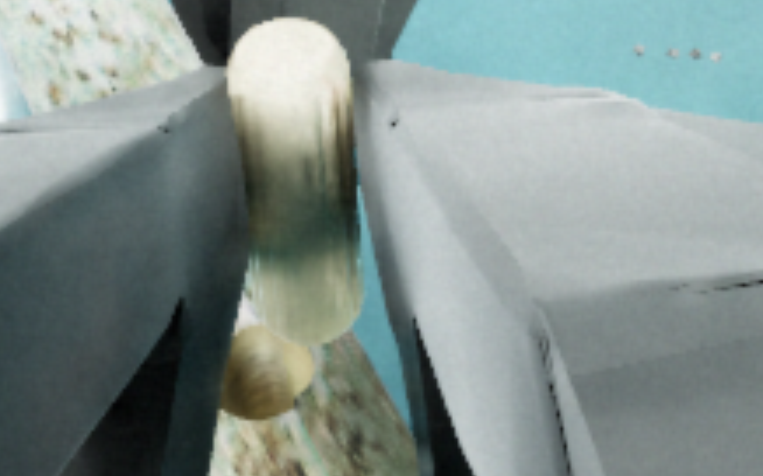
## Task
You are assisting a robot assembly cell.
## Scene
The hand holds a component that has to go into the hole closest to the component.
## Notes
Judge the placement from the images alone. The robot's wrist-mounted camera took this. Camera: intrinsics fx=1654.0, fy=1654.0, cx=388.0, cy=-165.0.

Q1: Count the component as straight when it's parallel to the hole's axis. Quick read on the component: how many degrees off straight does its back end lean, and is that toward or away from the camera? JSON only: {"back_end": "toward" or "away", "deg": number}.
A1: {"back_end": "away", "deg": 6}

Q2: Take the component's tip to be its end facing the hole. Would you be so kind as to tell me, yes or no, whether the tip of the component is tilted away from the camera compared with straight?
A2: No

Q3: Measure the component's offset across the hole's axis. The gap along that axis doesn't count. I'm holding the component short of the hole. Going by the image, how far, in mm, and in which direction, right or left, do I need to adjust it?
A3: 4 mm, left

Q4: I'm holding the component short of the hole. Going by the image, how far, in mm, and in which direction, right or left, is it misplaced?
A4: 4 mm, right

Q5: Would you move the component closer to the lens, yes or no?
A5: No
